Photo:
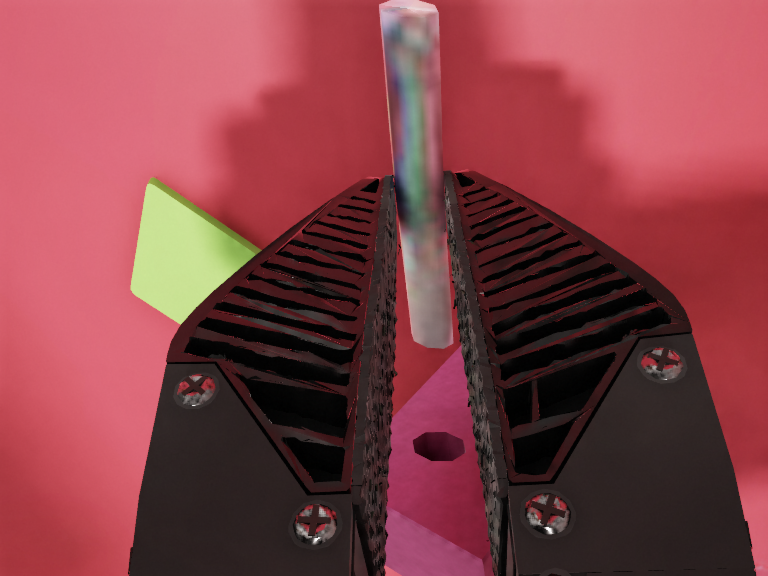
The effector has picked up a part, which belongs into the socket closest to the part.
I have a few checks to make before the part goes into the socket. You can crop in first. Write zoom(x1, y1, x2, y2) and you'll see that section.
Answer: zoom(280, 200, 640, 560)
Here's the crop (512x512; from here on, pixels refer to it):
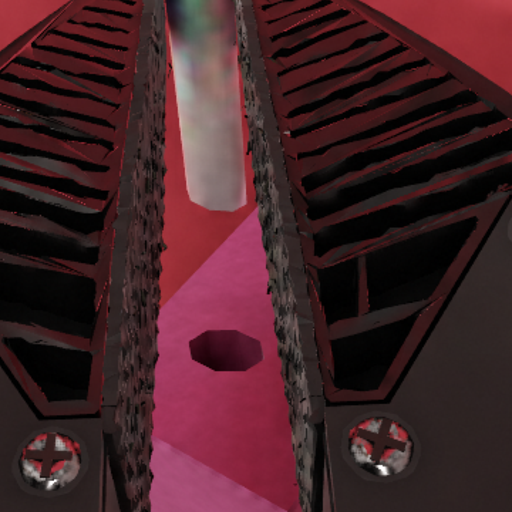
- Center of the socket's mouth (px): (225, 350)
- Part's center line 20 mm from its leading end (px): (209, 98)
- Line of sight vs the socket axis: 41.3°
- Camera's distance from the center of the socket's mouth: 18.5 cm
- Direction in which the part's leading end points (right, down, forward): [0.09, 0.70, 0.71]
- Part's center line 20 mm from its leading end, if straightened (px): (199, 86)
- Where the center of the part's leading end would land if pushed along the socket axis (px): (236, 323)
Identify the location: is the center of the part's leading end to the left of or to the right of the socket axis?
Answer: Right
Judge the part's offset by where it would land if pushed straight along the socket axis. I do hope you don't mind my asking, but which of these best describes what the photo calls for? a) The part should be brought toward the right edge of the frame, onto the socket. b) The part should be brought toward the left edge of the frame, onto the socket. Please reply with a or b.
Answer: b
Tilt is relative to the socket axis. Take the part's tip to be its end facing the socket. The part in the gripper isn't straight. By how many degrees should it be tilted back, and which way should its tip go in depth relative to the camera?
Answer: 7.8°, tip toward the camera
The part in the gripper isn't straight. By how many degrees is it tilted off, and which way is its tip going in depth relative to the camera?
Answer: 7.8°, tip away from the camera
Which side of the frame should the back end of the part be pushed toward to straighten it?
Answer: Left
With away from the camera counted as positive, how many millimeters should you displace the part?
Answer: -5.2 mm
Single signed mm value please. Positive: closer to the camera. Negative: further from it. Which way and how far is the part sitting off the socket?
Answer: -5.2
